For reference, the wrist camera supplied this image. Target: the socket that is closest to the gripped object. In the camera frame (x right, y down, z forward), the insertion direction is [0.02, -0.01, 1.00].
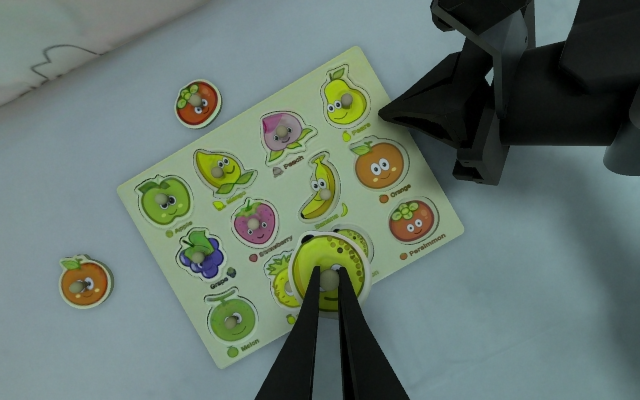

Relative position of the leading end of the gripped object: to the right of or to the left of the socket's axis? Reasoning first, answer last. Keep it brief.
Leading end at [329, 273], socket at [349, 250]
Gap along the axis ≈ 91.9 mm
Pushed straight in, it lands at [327, 242]
Its miss has a component of 21.8 px left
Scale that way ≈ 0.96 px/mm
Offset = 21.8 / 0.96 = 22.7 mm
Answer: Left
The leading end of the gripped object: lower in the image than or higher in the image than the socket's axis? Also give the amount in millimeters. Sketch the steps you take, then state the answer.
Leading end at [329, 273], socket at [349, 250]
Gap along the axis ≈ 91.9 mm
Pushed straight in, it lands at [327, 242]
Its miss has a component of 7.5 px toward the top of the picture
Scale that way ≈ 0.96 px/mm
Offset = 7.5 / 0.96 = 7.8 mm
Answer: Higher, 7.8 mm
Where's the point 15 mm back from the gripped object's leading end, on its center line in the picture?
[330, 280]
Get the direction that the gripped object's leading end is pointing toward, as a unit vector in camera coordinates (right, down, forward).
[0.02, 0.07, 1.00]
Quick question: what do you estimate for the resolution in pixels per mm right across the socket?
1.0
